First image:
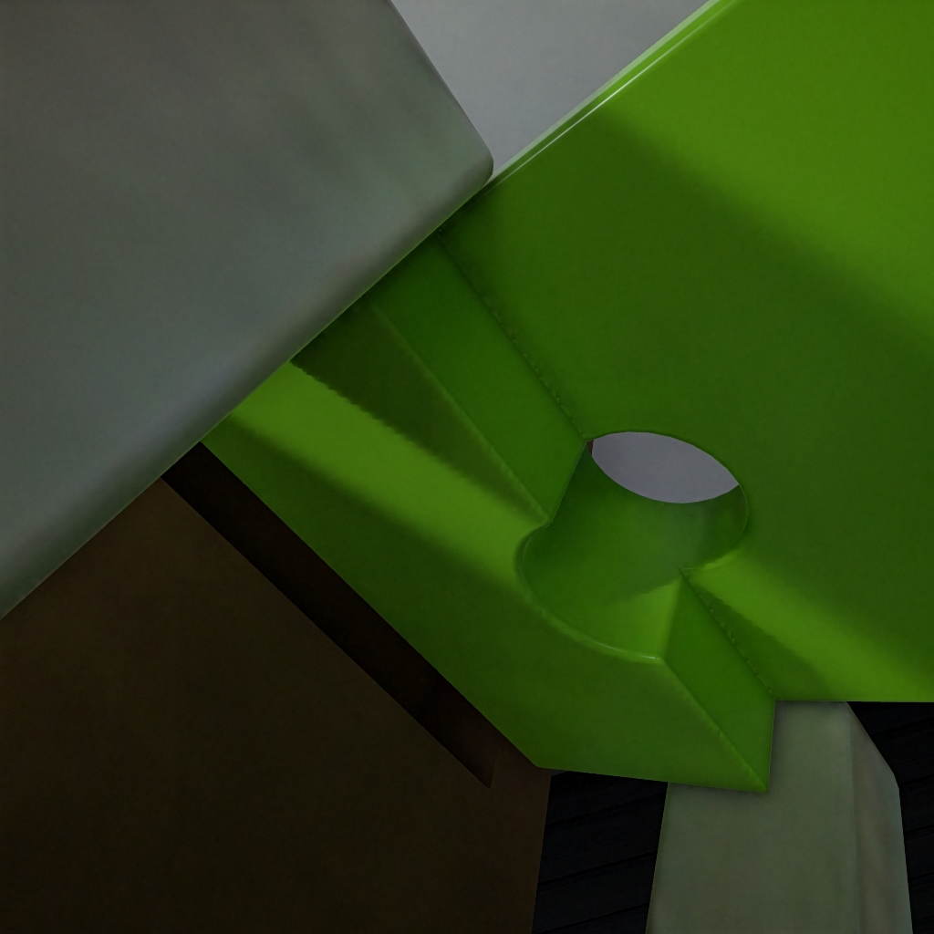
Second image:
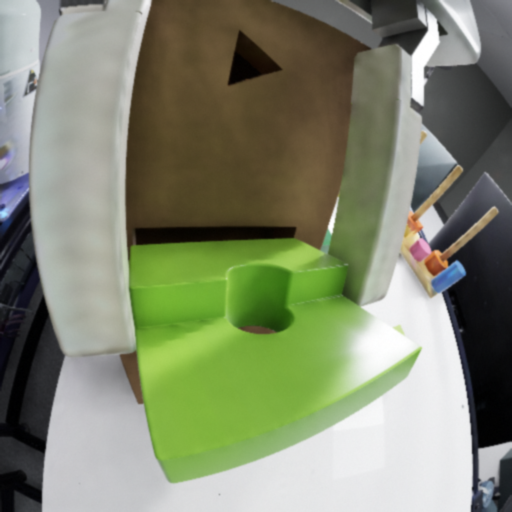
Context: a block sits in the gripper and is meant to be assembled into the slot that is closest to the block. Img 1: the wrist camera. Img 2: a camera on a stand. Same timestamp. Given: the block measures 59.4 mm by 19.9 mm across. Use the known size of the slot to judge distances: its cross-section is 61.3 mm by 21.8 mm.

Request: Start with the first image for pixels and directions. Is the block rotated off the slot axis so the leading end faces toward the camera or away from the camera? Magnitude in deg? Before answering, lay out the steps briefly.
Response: If it were straight, the block would be seen about 53° from end-on
It's seen about 41° from end-on
Its rear end leans 53 - 41 = 12° toward the camera, so its leading end points away from the camera
Answer: Away, 12 degrees
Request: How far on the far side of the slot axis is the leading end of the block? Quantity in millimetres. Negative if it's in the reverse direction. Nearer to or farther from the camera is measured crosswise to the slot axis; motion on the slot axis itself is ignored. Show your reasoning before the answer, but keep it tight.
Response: The first image: leading end at (426, 558), slot at (372, 575)
The second image: leading end at (219, 268), slot at (218, 253)
Let g be the gap along the axis, d the offset away from the first image's camera, and s the offset downward in the first image
s ≈ 0.4 mm
In the first image it looks 6.9 mm out along the axis: 0.74 g + 0.67 d = 6.9
In the second image it looks -1.9 mm across the axis (right is positive): -0.88 d - 0.48 s = -1.9
Solving: g = 7.6 mm, d = 1.9 mm
Answer: 1.9
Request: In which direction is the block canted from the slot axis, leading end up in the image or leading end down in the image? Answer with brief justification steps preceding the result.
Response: Leading end at (426, 558)
50 mm back along its center line: (911, 449)
If it were straight, that would be at (891, 385)
The difference has a component of 60.5 px down in the image
At about 13.75 px/mm, that's 60.5 / 13.75 = 4.4 mm
Its rear end leans asin(4.4 / 50) = 5° that way, so its leading end points up in the image
Answer: Up
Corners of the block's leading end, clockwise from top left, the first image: (184, 428), (304, 323), (579, 640), (536, 768)
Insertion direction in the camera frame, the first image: [-0.79, 0.36, 0.50]
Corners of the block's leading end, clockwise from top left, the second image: (130, 245), (295, 237), (288, 284), (135, 302)
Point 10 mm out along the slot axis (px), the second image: (226, 268)
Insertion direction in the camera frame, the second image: [-0.37, -0.53, 0.76]
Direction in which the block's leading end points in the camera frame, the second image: [-0.44, -0.32, 0.84]
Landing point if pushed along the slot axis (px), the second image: (214, 256)
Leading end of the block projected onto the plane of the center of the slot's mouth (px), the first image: (382, 574)
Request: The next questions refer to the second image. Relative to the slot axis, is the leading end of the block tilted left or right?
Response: Left
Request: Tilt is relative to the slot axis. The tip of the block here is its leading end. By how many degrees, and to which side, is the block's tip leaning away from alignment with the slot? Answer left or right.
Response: 8 degrees, left
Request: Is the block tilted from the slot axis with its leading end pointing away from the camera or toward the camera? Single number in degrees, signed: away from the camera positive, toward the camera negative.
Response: 11
